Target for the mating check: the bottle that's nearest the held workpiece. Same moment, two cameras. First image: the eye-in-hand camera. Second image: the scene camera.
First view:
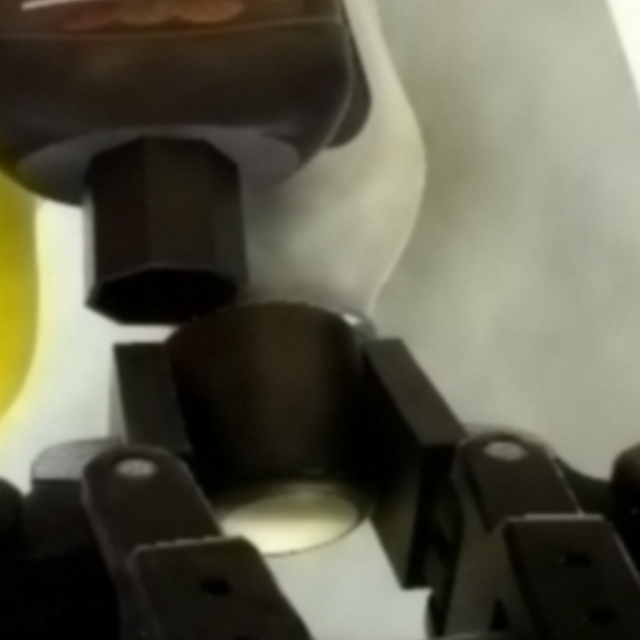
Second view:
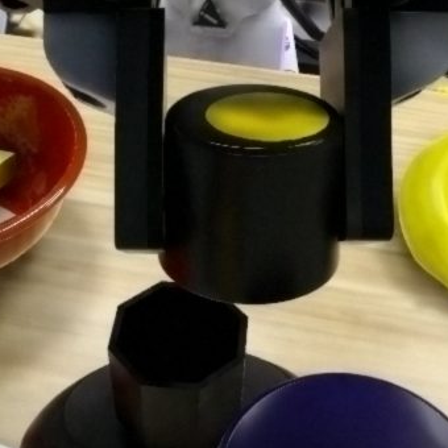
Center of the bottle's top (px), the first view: (166, 297)
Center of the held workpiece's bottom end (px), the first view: (256, 362)
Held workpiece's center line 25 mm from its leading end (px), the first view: (274, 512)
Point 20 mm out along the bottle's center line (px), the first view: (171, 417)
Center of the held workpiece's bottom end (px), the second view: (248, 252)
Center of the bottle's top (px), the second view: (179, 332)
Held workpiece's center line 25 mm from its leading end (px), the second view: (253, 120)
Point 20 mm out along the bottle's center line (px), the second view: (177, 255)
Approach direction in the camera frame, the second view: [-0.02, 0.70, 0.71]
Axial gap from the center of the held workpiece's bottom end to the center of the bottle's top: 13.9 mm
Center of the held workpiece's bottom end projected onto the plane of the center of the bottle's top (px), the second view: (244, 303)
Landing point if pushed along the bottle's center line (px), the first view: (249, 278)

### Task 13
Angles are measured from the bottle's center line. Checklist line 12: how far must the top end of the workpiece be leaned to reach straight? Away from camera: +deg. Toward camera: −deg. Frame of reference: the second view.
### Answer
-12.9°

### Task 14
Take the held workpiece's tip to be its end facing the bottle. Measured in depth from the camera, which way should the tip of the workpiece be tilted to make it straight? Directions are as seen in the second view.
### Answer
Away from the camera

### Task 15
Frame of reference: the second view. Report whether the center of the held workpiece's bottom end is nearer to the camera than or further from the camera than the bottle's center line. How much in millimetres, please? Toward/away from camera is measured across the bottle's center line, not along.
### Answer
Further, 7.3 mm

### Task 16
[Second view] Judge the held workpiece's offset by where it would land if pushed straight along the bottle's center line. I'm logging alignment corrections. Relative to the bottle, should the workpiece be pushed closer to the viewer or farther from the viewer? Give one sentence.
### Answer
It should be pushed closer to the viewer.

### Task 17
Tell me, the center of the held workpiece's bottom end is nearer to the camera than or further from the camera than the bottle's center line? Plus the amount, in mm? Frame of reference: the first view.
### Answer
Nearer, 4.8 mm
